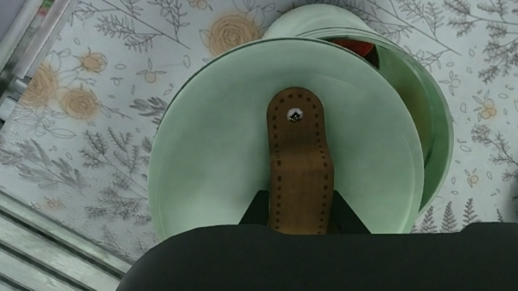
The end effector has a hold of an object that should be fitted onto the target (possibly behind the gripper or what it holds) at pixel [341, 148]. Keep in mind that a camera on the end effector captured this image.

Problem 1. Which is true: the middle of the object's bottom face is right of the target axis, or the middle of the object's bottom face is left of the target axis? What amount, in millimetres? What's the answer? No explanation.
24 mm left
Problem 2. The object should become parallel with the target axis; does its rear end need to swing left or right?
Left
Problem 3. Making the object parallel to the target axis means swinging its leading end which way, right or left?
Right
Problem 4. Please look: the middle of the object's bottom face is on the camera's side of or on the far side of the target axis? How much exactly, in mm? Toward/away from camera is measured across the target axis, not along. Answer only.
0 mm
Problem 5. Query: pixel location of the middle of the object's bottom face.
(288, 164)
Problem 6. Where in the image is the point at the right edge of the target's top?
(454, 133)
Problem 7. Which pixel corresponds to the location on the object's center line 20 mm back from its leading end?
(292, 189)
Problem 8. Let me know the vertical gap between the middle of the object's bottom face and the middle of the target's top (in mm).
8
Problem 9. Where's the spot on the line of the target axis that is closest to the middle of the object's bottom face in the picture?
(343, 156)
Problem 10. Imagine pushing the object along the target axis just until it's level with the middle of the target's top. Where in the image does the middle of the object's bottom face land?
(288, 155)
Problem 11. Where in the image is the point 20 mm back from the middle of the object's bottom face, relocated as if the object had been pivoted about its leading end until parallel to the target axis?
(287, 189)
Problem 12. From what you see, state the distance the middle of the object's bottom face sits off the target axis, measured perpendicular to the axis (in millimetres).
24
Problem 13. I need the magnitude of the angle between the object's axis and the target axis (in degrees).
4.5
